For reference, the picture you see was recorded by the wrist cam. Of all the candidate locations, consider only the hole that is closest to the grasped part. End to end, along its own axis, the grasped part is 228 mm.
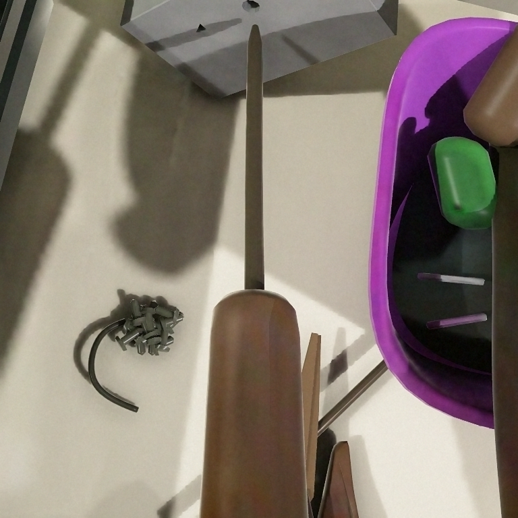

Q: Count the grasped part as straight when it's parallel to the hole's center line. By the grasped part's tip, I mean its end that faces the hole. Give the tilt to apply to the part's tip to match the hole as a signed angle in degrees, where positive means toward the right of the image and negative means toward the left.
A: +5°

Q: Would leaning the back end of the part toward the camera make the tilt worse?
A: Yes

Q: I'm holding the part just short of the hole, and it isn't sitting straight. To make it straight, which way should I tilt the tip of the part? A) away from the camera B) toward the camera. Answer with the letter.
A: B

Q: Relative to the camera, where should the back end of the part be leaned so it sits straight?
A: Away from the camera

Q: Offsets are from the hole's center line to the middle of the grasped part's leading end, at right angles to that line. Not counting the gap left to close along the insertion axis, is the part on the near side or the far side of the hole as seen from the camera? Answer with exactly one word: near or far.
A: far

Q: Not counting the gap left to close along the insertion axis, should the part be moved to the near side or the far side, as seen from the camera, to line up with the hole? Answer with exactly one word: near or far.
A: near

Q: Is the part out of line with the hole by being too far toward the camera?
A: No

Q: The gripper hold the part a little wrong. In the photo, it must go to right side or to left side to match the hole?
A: Left side

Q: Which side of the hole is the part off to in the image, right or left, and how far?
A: Right, 2.5 mm

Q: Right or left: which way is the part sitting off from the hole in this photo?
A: right
